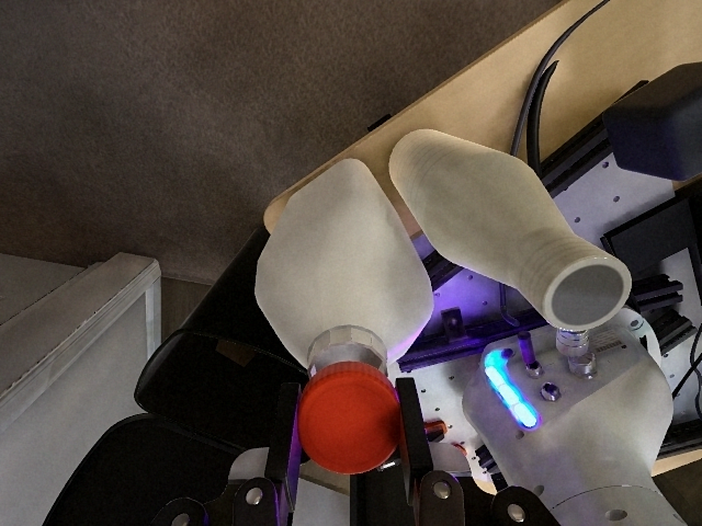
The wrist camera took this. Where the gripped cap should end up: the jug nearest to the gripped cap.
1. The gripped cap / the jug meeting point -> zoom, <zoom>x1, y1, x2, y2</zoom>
<zoom>240, 310, 420, 490</zoom>
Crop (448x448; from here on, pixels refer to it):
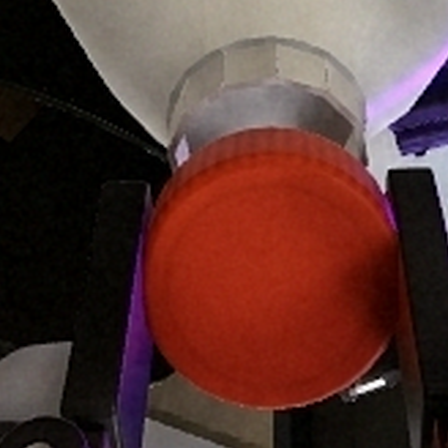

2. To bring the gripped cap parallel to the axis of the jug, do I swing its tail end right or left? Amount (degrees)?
Right, 1 degree

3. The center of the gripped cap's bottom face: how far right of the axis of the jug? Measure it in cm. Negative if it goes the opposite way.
0.02

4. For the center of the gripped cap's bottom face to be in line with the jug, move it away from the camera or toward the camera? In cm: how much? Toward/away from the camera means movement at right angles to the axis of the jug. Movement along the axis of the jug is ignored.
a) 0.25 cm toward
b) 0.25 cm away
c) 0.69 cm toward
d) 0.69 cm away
c

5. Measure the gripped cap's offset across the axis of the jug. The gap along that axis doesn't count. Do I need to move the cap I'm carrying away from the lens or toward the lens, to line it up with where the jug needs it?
I need to move it toward the lens.

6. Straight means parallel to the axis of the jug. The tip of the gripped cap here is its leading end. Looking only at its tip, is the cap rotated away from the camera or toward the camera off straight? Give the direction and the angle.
Away from the camera, 20°

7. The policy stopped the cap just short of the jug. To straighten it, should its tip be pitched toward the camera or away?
Its tip should be pitched toward the camera.
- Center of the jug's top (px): [269, 159]
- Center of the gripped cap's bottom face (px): [272, 242]
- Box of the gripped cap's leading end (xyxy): [149, 124, 394, 357]
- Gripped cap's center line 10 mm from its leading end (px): [272, 276]
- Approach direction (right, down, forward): [-0.02, -0.42, 0.91]
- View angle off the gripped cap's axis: 28 degrees
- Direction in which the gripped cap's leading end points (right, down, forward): [0.00, -0.09, 1.00]
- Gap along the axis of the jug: 1.15 cm
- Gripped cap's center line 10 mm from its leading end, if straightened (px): [273, 295]
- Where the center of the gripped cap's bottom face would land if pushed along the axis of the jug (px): [270, 189]
